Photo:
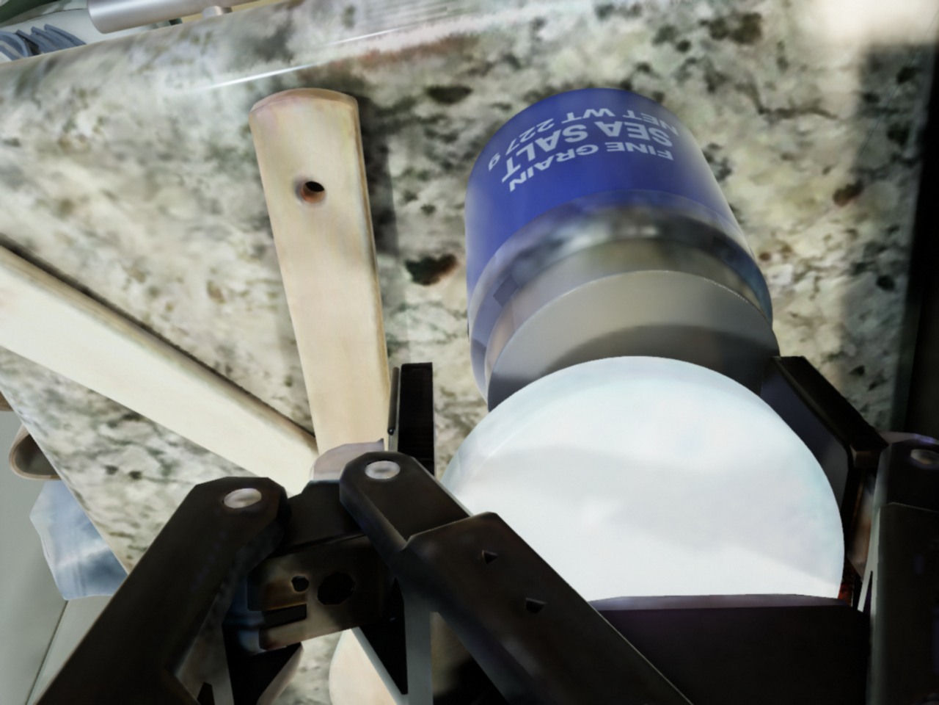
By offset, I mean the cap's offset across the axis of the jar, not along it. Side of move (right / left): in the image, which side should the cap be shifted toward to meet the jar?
Right

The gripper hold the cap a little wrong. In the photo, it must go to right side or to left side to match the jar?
Right side

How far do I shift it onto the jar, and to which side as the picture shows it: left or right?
8 mm to the right

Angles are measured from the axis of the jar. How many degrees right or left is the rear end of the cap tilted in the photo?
6° right.

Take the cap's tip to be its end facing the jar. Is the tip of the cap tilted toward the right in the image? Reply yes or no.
no

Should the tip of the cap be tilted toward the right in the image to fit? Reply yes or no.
yes

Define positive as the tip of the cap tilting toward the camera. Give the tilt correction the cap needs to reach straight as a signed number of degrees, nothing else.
20
